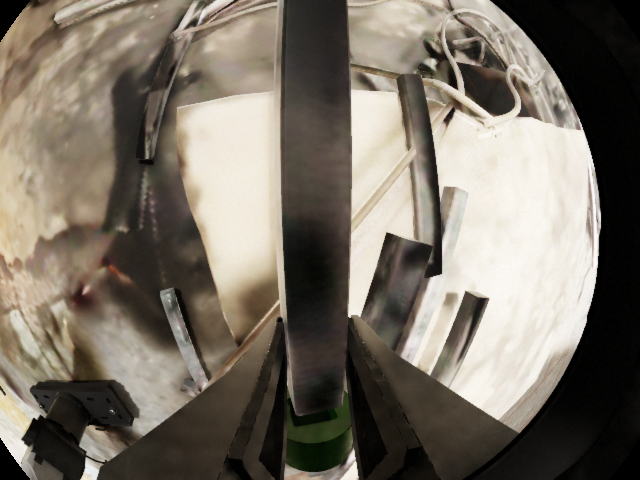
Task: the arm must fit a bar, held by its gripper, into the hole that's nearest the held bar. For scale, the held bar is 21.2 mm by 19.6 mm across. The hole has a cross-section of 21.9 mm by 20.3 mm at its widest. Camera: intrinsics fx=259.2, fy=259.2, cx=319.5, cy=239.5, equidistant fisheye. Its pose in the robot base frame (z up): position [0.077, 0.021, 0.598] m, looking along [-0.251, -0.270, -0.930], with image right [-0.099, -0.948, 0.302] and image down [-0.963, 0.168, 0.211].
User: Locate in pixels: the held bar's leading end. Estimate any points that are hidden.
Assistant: (314, 396)

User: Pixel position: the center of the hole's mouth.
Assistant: (311, 408)

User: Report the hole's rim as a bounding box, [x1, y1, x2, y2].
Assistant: [286, 391, 338, 427]

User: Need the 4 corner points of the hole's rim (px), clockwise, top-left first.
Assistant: (286, 398), (326, 391), (338, 418), (293, 427)

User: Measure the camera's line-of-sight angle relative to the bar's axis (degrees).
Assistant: 41.3°

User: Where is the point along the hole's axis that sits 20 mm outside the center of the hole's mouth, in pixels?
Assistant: (310, 381)

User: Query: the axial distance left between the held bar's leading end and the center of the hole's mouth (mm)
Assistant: 15 mm

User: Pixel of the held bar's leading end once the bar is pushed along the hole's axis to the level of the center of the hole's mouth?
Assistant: (315, 415)

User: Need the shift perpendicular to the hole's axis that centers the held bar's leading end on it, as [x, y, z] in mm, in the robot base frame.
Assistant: [0.0, 0.4, -5.0]

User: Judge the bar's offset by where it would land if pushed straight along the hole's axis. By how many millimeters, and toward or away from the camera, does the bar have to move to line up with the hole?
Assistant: 5 mm away from the camera.

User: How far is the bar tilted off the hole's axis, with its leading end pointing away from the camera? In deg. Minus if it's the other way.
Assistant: 1.1

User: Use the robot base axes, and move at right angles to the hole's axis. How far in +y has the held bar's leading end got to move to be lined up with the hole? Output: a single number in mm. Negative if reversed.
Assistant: 0

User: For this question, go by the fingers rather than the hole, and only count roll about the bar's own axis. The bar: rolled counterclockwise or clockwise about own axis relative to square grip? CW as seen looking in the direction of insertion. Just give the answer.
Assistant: counterclockwise

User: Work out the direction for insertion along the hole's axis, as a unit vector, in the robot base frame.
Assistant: [-1.00, 0.09, 0.00]
